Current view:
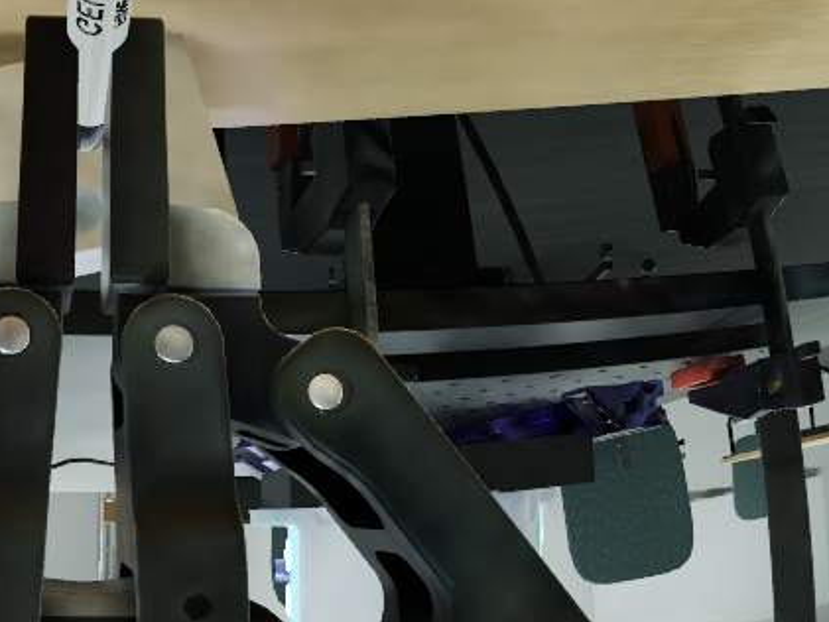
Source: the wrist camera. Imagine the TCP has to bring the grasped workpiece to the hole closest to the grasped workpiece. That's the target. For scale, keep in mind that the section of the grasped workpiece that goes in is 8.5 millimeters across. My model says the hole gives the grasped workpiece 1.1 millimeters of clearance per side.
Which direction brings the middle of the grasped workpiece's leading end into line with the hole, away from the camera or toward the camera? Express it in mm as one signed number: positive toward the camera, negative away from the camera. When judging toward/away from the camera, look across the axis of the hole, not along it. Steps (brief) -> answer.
Leading end at (85, 139), hole at (78, 209)
Gap along the axis ≈ 53.5 mm
Pushed straight in, it lands at (77, 230)
Its miss has a component of 20.8 px toward the camera
Scale that way ≈ 4.22 px/mm
Offset = 20.8 / 4.22 = 4.9 mm
Answer: -4.9
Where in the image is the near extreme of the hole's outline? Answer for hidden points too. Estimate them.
(77, 231)
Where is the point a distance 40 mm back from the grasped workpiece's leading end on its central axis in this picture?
(99, 23)
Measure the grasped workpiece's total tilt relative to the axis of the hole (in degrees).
1°
